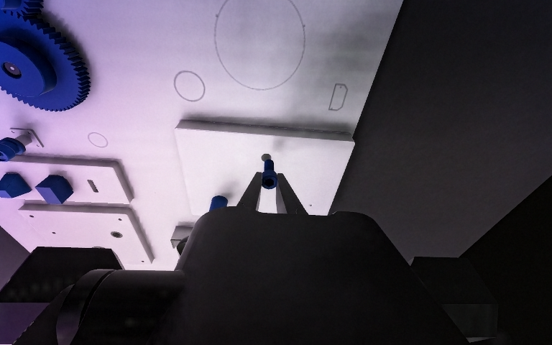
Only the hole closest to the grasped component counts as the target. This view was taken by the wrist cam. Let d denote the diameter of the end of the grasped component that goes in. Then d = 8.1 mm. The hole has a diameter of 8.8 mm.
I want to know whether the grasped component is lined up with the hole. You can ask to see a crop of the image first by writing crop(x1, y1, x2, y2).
crop(230, 100, 330, 200)
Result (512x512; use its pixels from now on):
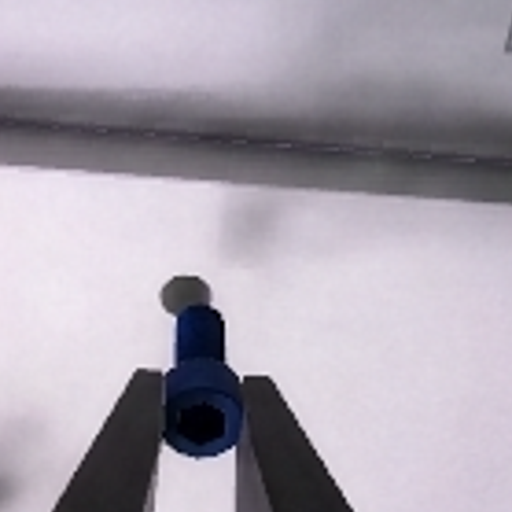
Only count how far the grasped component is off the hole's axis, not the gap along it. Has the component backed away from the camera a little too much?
No
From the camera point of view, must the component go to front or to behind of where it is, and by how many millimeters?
To behind, 2 mm
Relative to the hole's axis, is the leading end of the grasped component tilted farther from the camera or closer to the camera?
Farther
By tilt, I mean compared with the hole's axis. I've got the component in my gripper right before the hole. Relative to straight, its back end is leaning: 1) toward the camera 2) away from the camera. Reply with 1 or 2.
1
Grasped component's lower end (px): (200, 323)
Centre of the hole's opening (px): (186, 297)
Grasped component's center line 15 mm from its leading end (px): (200, 373)
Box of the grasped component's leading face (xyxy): [174, 301, 225, 344]
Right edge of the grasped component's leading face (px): (225, 323)
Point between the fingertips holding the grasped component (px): (192, 395)
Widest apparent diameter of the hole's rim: 52 px
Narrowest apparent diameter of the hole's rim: 42 px
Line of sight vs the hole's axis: 35 degrees
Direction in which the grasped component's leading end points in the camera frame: [-0.03, -0.54, 0.84]
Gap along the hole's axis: 11 mm
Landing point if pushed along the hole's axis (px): (199, 285)
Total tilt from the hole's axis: 6 degrees
